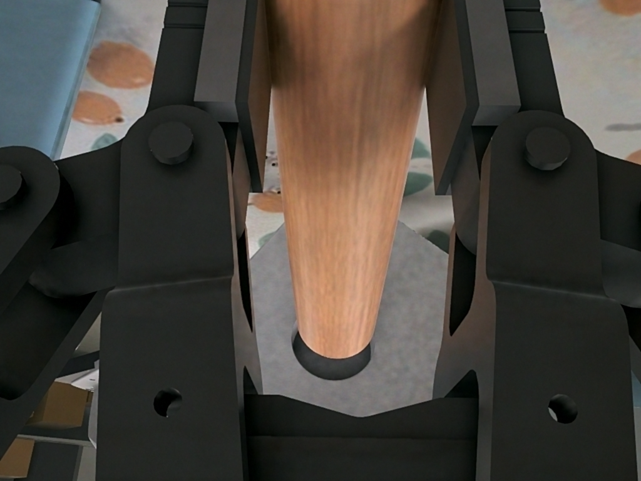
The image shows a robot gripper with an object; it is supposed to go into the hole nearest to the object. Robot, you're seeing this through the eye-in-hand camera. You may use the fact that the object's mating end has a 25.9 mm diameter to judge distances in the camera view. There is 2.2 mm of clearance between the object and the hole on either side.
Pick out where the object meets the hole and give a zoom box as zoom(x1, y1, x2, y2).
zoom(190, 151, 520, 481)
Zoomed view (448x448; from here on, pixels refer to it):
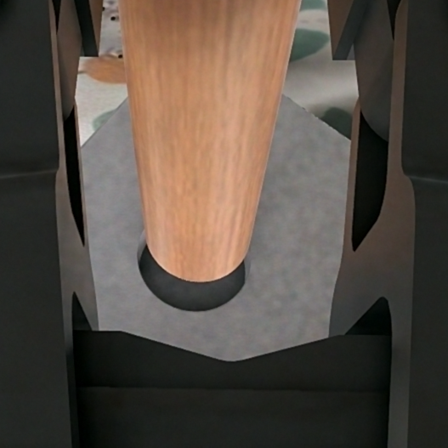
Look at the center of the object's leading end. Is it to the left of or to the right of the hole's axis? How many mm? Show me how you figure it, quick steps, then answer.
Leading end at (197, 232), hole at (194, 254)
Gap along the axis ≈ 21.1 mm
Pushed straight in, it lands at (194, 255)
Its miss has a component of 0.3 px to the right
Scale that way ≈ 3.77 px/mm
Offset = 0.3 / 3.77 = 0.1 mm
=> 0.1 mm right
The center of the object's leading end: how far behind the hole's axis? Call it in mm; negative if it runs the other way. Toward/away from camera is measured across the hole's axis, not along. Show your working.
Leading end at (197, 232), hole at (194, 254)
Gap along the axis ≈ 21.1 mm
Pushed straight in, it lands at (194, 255)
Its miss has a component of 0.8 px toward the viewer
Scale that way ≈ 3.67 px/mm
Offset = 0.8 / 3.67 = 0.2 mm
=> -0.2
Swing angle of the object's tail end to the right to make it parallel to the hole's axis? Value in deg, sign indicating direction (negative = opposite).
2
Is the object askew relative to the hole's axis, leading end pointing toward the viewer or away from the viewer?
toward
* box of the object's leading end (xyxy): [145, 185, 249, 282]
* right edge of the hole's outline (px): (251, 263)
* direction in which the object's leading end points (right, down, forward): [0.00, 0.53, 0.85]
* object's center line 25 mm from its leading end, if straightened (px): (202, 198)
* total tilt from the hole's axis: 7°
